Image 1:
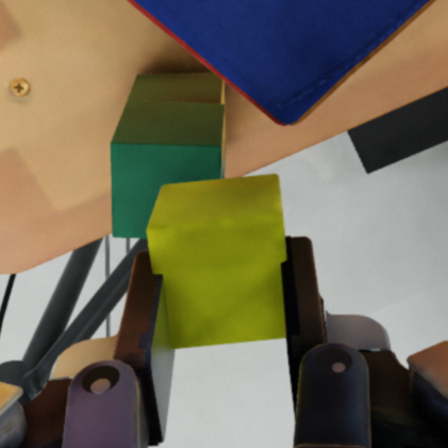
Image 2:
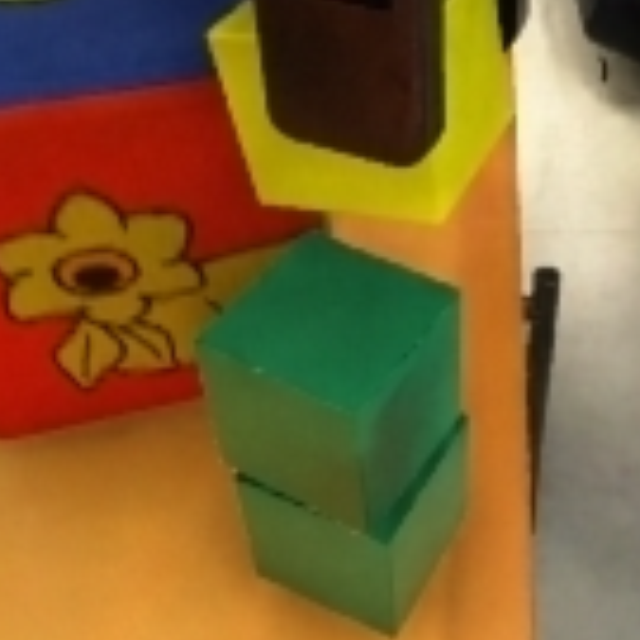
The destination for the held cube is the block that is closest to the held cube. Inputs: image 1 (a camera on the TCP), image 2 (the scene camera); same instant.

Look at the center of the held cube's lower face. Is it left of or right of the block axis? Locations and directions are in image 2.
Right
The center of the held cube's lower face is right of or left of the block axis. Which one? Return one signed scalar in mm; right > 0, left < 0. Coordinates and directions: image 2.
10.6
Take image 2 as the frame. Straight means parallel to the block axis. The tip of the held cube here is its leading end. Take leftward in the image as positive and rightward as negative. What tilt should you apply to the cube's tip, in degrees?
7°
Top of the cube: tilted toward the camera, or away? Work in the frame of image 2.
Away
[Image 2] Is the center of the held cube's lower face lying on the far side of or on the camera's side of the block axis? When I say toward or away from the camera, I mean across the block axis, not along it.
Far side
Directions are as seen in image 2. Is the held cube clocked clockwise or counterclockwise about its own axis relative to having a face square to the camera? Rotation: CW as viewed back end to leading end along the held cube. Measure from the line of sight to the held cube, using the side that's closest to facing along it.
Clockwise
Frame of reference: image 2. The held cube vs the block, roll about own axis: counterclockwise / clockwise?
Counterclockwise
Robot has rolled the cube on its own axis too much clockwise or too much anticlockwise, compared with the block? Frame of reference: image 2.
anticlockwise
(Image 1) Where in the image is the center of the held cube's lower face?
(226, 233)
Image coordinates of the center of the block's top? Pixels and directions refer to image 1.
(165, 193)
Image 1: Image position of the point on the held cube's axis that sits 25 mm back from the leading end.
(223, 280)
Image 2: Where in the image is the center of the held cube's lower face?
(390, 160)
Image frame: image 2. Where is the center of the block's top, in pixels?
(330, 311)
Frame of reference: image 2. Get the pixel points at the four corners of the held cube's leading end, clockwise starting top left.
(348, 105), (514, 119), (442, 229), (257, 205)
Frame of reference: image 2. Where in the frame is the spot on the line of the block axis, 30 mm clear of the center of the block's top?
(311, 144)
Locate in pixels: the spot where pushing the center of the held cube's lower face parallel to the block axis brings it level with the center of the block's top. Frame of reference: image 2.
(394, 249)
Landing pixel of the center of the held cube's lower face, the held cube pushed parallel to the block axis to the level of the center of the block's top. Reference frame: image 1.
(228, 197)
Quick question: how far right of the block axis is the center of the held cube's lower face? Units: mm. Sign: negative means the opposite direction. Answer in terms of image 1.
16.9
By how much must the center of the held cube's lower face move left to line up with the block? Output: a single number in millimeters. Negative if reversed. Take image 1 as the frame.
16.9
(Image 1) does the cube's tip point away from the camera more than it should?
yes
